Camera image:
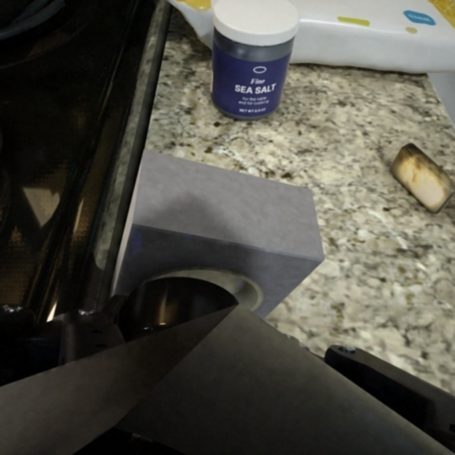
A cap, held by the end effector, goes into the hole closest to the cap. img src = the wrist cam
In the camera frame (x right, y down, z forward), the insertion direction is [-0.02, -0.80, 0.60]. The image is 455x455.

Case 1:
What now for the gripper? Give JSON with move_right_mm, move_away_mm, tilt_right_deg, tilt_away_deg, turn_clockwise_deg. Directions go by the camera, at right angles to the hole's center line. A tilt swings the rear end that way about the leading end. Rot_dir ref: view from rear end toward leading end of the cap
{"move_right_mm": 6.4, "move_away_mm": 7.3, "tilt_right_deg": 2, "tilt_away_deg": 9, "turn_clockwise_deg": 0}

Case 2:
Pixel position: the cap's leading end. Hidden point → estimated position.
[183, 311]

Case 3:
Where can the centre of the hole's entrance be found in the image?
[199, 299]

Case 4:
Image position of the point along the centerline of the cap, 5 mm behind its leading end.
[182, 322]

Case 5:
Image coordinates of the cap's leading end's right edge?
[241, 314]

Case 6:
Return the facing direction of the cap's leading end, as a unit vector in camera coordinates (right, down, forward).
[0.01, -0.70, 0.71]

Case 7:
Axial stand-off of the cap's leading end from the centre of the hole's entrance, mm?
9.2 mm

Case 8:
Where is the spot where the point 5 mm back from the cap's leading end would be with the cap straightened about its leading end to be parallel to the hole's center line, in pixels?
[183, 323]

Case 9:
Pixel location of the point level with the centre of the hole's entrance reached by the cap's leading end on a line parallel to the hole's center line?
[185, 290]

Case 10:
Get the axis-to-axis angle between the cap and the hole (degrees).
9 degrees
